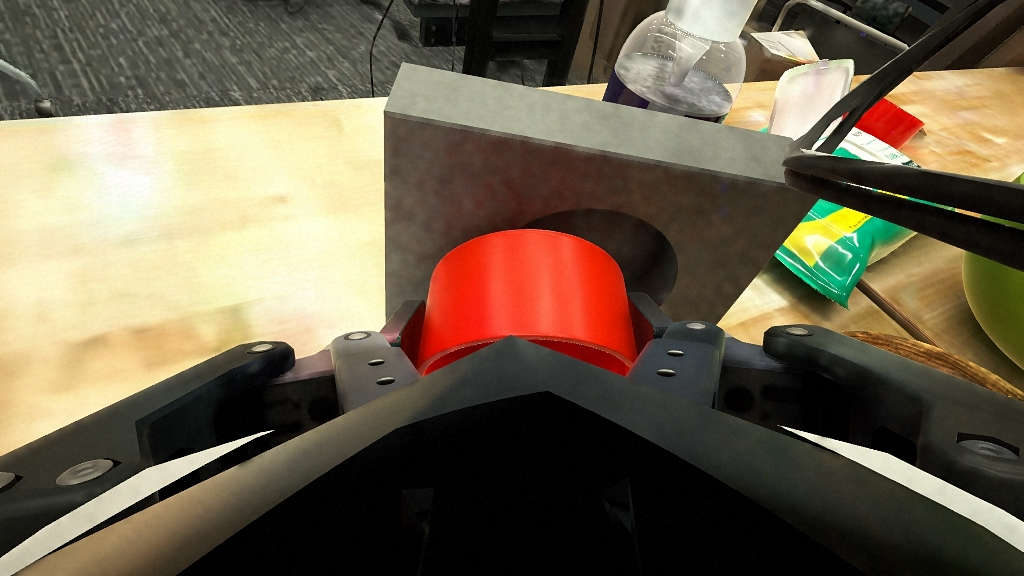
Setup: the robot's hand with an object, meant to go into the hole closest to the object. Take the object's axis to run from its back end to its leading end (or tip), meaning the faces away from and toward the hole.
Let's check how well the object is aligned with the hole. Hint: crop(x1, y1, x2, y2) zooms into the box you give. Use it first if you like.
crop(230, 0, 720, 490)
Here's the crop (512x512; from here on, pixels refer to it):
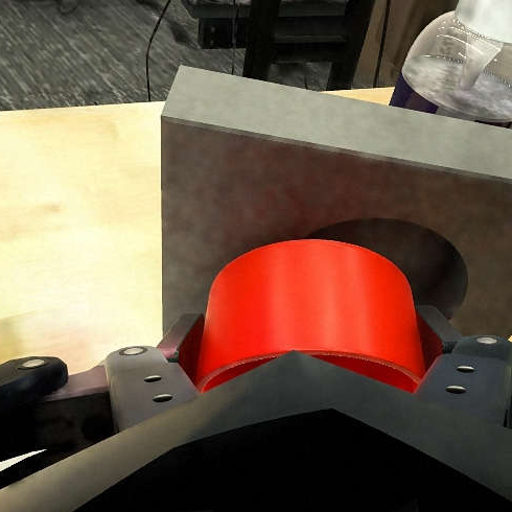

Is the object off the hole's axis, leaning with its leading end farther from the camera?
No

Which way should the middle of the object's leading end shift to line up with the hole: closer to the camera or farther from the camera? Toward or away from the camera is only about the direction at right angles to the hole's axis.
Farther

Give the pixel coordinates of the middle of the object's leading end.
(310, 298)

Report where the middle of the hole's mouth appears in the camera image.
(366, 294)

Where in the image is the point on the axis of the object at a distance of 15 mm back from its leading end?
(310, 342)

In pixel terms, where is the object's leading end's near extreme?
(301, 235)

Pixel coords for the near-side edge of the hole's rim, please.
(367, 217)

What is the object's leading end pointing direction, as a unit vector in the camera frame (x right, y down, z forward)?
[0.01, -0.84, 0.54]

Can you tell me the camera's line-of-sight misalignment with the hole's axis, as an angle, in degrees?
48°

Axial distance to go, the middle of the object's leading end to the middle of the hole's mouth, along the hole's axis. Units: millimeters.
6.0 mm

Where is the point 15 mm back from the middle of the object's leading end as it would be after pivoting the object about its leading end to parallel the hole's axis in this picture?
(309, 338)

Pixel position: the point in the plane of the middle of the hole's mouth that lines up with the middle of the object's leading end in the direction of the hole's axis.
(310, 284)

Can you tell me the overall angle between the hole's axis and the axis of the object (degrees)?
9°
